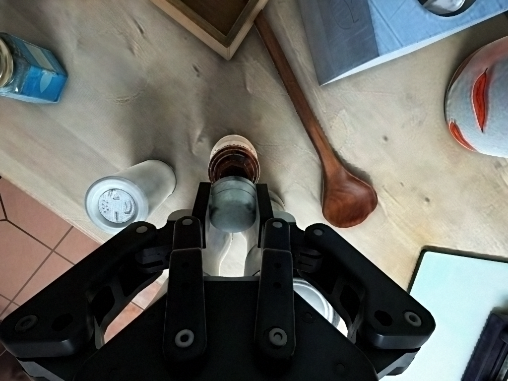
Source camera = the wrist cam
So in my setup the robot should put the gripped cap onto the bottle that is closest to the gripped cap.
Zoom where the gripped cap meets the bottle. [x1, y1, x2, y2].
[180, 150, 280, 250]
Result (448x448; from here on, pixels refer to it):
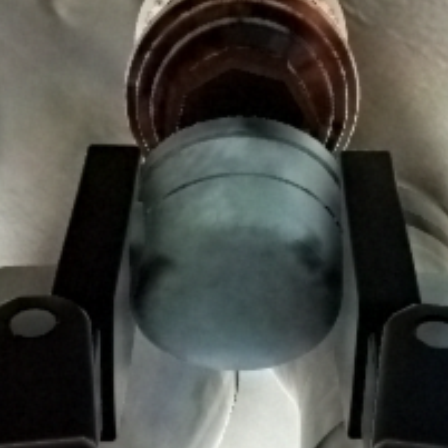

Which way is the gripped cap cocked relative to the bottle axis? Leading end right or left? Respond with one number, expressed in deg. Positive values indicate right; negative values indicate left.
1

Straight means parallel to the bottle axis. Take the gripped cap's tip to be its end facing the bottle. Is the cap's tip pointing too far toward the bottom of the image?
No

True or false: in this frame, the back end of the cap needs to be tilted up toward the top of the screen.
True

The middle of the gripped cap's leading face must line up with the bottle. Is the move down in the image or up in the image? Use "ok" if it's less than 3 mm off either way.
up

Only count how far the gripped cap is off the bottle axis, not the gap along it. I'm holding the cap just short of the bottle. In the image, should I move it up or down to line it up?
up
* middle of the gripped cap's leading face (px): [240, 197]
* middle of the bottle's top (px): [241, 136]
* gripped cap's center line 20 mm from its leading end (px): [237, 304]
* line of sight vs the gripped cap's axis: 43 degrees
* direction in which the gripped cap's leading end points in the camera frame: [-0.04, -0.67, 0.74]
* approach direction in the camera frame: [-0.07, -0.24, 0.97]
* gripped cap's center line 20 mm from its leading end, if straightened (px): [239, 237]
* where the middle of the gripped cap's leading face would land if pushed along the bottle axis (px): [241, 164]
